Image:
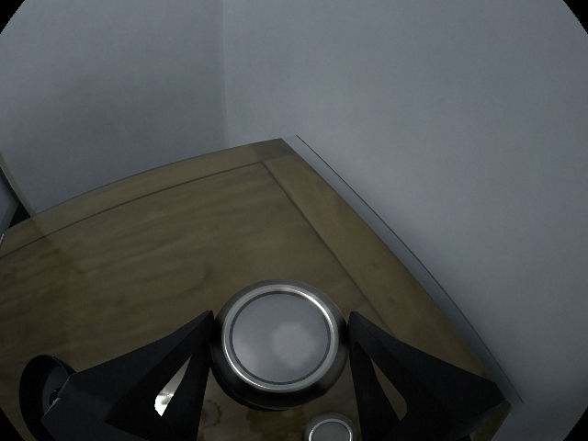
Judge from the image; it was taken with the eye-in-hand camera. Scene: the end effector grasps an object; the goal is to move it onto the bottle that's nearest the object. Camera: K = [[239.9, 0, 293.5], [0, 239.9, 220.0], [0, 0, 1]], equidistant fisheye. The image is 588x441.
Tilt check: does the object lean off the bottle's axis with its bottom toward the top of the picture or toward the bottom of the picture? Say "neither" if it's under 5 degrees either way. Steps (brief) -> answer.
Bottom at (280, 342)
10 mm back along its center line: (280, 336)
If it were straight, that would be at (280, 337)
The difference has a component of 0.1 px toward the top of the picture
At about 2.17 px/mm, that's 0.1 / 2.17 = 0.0 mm
Its upper end leans asin(0.0 / 10) = 0° that way
Answer: neither
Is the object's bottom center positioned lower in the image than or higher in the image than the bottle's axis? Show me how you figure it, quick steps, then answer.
Bottom at (280, 342), bottle at (270, 350)
Gap along the axis ≈ 1.0 mm
Pushed straight on, it lands at (280, 343)
Its miss has a component of 7.6 px toward the top of the picture
Scale that way ≈ 2.0 px/mm
Offset = 7.6 / 2.0 = 3.8 mm
Answer: Higher
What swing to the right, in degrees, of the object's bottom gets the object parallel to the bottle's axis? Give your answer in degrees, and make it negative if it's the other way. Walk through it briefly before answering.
Bottom at (280, 342)
10 mm back along its center line: (280, 336)
If it were straight, that would be at (280, 337)
The difference has a component of 0.4 px to the left
At about 2.34 px/mm, that's 0.4 / 2.34 = 0.2 mm
Its upper end leans asin(0.2 / 10) = 1° that way, so its bottom points to the right
Answer: -1
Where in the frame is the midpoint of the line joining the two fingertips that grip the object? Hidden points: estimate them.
(280, 323)
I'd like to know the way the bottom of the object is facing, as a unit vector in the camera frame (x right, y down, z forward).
[-0.05, 0.69, 0.72]
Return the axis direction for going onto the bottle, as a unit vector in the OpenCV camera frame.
[-0.07, 0.69, 0.72]
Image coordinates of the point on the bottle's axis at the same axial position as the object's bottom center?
(270, 349)
